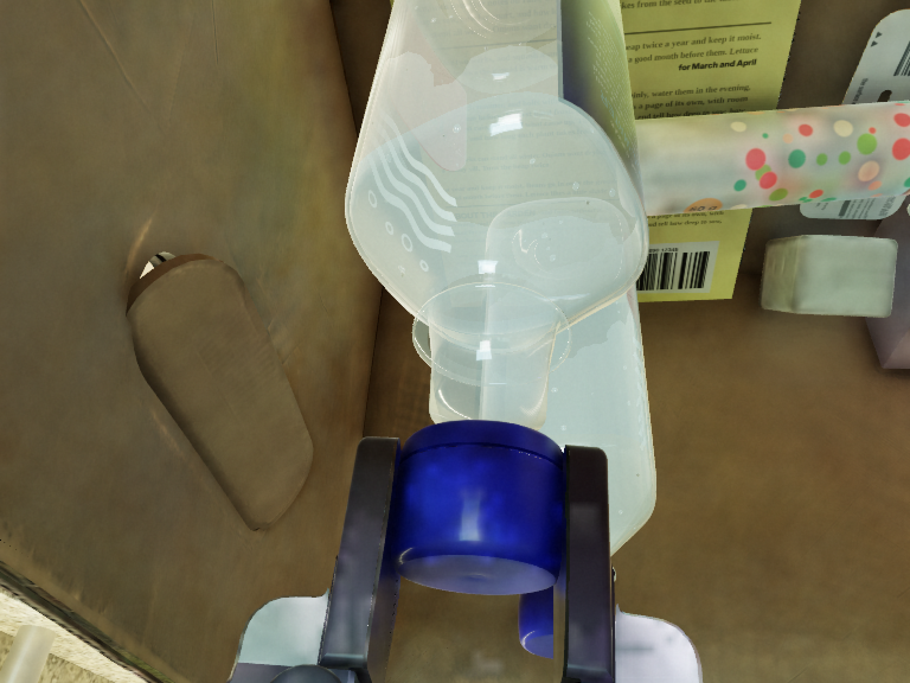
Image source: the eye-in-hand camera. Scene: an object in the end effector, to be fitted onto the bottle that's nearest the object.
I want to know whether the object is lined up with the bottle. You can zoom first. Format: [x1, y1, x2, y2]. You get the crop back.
[330, 260, 690, 620]
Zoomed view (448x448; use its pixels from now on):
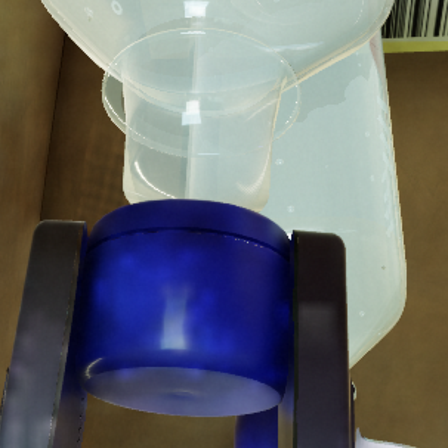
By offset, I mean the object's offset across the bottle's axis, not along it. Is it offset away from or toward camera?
Toward
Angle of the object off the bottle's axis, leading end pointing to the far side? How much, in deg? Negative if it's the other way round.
-8
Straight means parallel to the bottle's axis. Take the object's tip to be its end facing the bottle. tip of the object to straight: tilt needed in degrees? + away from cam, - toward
+8°
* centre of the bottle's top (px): [195, 191]
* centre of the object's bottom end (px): [190, 238]
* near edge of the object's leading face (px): [193, 196]
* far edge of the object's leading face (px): [188, 274]
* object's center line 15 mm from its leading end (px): [184, 343]
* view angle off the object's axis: 68 degrees
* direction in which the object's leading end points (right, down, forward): [0.07, -0.86, 0.51]
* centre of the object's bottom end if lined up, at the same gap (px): [191, 259]
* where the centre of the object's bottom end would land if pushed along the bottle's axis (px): [194, 169]
